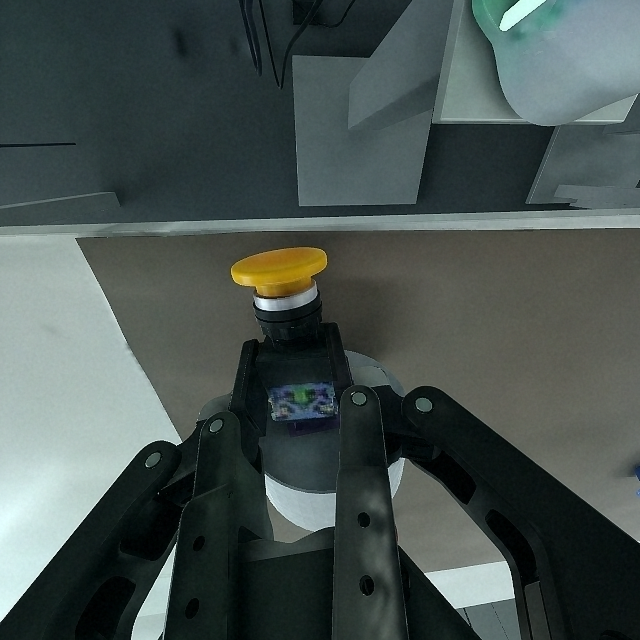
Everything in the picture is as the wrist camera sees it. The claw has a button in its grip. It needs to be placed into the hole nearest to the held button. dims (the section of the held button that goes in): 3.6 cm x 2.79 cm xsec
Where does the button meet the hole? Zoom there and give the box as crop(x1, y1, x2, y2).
crop(150, 160, 510, 520)
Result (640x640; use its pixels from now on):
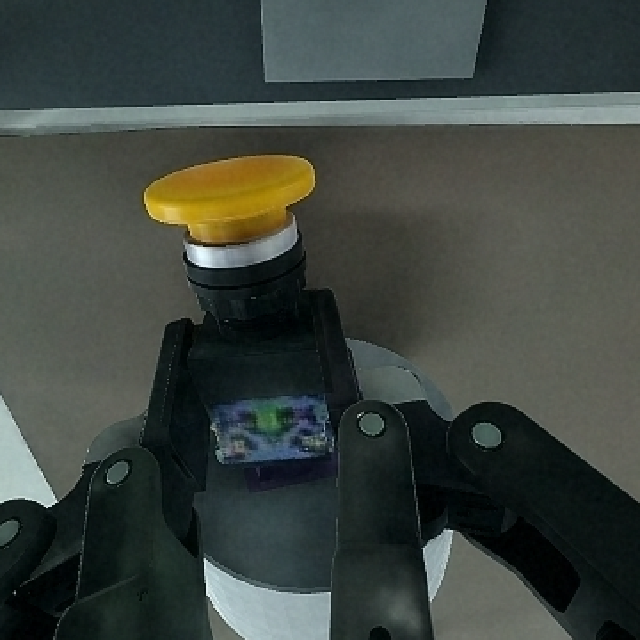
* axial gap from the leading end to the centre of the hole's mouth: 6.9 mm
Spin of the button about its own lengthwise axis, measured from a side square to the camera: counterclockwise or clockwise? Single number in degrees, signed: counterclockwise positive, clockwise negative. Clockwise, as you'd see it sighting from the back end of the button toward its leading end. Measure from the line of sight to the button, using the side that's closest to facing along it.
-12
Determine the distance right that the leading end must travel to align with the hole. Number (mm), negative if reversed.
8.9
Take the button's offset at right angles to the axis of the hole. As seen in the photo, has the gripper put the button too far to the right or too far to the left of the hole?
It has put it too far to the left.
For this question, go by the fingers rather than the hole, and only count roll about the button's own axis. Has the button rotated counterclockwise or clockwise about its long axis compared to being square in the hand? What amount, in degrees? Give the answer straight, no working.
4° clockwise
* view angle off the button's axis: 45°
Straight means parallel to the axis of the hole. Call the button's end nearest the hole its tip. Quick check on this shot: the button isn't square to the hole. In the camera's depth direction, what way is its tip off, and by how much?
Toward the camera, 5°
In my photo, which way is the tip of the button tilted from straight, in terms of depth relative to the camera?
Toward the camera
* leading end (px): (280, 427)
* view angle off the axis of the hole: 39°
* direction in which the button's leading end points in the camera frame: [0.13, 0.88, 0.46]
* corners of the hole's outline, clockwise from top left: (246, 403), (356, 382), (384, 456), (252, 483)
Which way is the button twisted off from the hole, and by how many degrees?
Clockwise, 10°
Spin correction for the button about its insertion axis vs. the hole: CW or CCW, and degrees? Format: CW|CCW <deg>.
CCW 10
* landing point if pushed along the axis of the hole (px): (283, 442)
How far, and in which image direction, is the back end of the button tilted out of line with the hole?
2° to the left
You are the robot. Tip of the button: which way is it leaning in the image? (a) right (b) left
a
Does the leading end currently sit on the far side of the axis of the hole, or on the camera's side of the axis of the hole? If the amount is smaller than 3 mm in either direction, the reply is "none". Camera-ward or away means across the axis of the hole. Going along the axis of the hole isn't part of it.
camera's side
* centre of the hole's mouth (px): (309, 427)
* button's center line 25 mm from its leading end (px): (267, 361)
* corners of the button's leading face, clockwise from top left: (232, 400), (335, 391), (340, 461), (215, 470)
